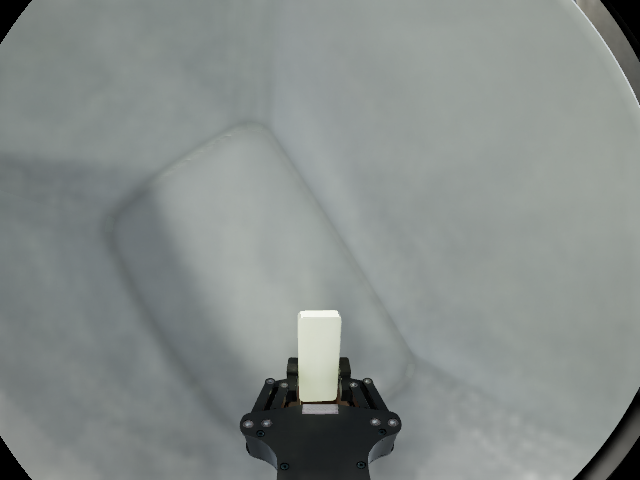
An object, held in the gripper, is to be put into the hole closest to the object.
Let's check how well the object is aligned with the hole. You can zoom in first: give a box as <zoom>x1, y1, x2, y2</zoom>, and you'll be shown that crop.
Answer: <zoom>240, 280, 400, 440</zoom>
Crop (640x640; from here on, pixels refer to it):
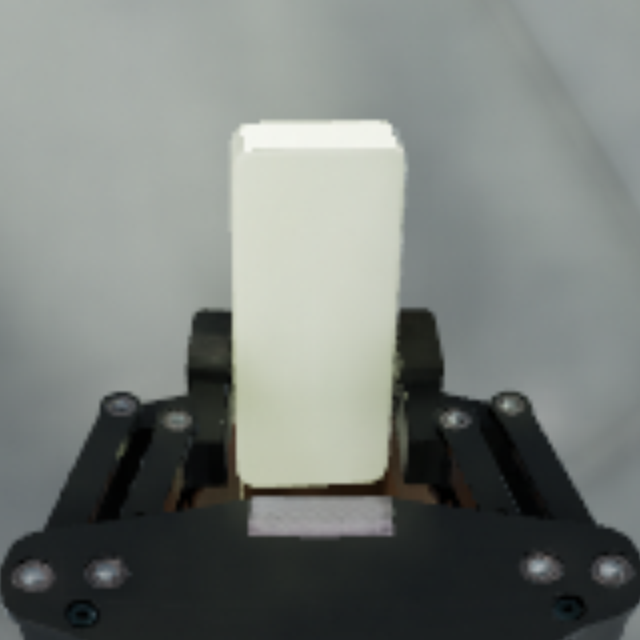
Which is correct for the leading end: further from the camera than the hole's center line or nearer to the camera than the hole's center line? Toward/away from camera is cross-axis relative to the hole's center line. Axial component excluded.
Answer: Further
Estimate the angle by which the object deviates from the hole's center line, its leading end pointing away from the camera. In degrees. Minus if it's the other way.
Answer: -8.2
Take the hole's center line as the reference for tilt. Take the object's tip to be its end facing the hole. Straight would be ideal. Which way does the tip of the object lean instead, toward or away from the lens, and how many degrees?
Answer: Toward the lens, 8.2°
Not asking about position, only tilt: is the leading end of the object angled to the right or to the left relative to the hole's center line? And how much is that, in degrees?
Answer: 0.9° left
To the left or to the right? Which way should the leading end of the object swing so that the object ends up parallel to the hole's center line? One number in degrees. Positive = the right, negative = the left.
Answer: 0.9
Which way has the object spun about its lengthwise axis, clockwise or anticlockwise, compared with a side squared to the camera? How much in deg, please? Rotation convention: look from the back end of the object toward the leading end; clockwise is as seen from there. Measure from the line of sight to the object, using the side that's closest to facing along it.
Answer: 5.4° anticlockwise
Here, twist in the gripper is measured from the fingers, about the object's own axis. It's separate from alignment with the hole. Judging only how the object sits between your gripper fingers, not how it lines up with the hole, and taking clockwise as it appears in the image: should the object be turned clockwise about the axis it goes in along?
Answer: Yes
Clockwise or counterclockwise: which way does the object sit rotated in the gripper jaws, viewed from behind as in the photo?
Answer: Counterclockwise
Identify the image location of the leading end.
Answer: [311, 470]
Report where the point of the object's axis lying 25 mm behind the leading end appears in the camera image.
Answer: [312, 378]
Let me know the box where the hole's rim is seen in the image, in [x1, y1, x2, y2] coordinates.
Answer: [238, 457, 401, 523]
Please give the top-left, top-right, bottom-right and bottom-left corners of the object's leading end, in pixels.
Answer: [241, 453], [375, 448], [383, 484], [242, 490]
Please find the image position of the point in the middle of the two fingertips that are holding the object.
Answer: [313, 354]
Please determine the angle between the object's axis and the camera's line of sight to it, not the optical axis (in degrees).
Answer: 47.4
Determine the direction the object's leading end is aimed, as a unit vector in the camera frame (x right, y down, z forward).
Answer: [-0.02, 0.99, 0.13]
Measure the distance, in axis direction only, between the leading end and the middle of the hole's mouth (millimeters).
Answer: 3.7
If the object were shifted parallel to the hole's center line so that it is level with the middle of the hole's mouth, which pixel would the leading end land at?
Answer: [311, 480]
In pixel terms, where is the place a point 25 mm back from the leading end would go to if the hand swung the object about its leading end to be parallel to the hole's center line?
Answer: [310, 390]
